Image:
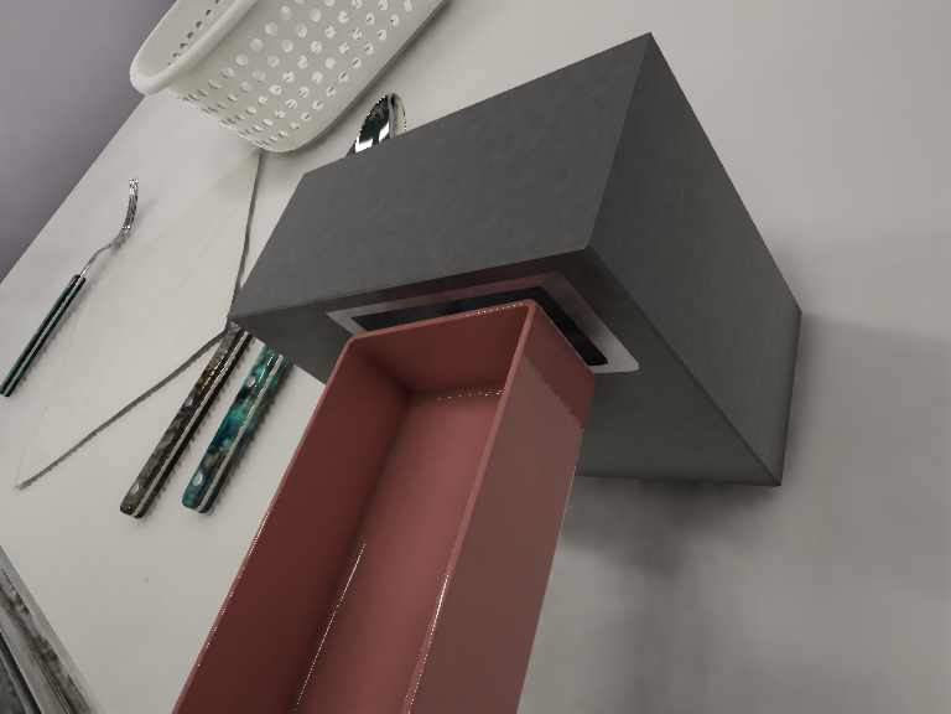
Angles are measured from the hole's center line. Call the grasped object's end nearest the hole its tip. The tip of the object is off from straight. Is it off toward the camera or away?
away
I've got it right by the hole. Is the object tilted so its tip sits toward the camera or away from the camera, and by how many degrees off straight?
Tip away from the camera, 5°
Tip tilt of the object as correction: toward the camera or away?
As correction, the tip should be tilted 5° toward the camera.
